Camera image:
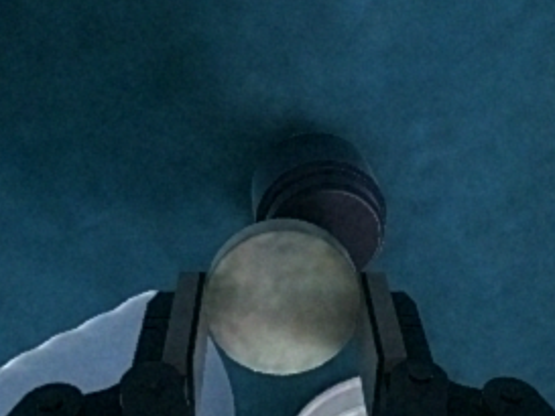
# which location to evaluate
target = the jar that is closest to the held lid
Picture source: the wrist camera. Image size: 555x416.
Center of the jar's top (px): (327, 239)
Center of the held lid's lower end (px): (282, 289)
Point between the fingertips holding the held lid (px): (282, 312)
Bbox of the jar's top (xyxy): [268, 187, 384, 288]
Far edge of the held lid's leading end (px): (297, 355)
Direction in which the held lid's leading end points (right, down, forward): [-0.09, -0.27, 0.96]
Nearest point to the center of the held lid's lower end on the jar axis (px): (337, 275)
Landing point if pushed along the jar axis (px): (276, 252)
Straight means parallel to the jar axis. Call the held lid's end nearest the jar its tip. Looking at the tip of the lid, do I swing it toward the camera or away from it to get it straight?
Toward
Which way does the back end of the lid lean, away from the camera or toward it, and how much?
Toward the camera, 12 degrees.
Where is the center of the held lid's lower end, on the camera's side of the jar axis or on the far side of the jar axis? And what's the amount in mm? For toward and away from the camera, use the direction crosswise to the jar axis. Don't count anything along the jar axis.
Far side, 0.2 mm
